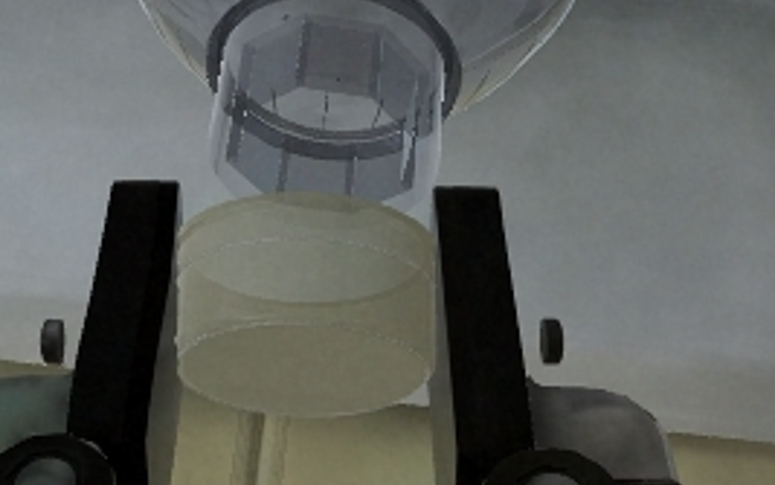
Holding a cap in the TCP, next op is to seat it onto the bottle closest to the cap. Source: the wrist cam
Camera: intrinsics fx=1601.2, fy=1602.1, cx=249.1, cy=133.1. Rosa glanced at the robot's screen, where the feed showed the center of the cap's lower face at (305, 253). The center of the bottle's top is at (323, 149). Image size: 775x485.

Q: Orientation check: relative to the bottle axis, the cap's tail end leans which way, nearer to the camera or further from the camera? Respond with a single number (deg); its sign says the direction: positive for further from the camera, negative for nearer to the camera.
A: 12
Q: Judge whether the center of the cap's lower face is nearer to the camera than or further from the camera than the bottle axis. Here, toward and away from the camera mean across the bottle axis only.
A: Further
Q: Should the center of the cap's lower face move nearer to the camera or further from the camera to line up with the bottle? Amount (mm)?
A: 4.4 mm nearer
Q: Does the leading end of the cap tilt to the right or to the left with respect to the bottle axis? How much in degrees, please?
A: 5° left
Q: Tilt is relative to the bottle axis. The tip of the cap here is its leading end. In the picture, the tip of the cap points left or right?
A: left
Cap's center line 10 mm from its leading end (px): (302, 343)
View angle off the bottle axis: 49°
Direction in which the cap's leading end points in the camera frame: [0.04, -0.87, 0.50]
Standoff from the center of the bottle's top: 10.8 mm
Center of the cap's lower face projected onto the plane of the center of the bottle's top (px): (314, 174)
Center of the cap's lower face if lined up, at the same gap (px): (314, 228)
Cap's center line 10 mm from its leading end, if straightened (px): (295, 332)
